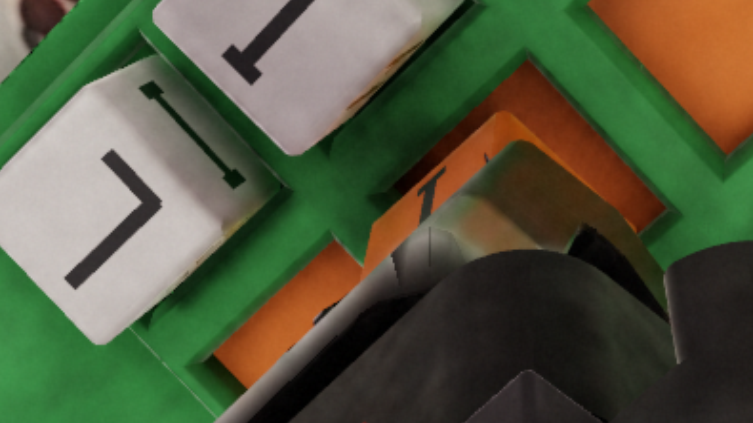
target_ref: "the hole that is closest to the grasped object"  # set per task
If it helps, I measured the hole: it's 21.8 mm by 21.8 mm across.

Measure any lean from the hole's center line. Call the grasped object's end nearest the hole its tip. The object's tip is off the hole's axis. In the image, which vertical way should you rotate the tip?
Down

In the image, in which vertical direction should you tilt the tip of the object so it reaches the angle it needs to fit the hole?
Down

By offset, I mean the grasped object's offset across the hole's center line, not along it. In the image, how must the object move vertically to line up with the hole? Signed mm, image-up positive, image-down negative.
+1.2 mm

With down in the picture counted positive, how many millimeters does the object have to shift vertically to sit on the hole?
-1.2 mm

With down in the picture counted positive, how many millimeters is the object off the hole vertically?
1.2 mm

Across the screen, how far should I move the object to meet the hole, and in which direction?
1.0 mm to the right

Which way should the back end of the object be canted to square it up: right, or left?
It should be canted left.
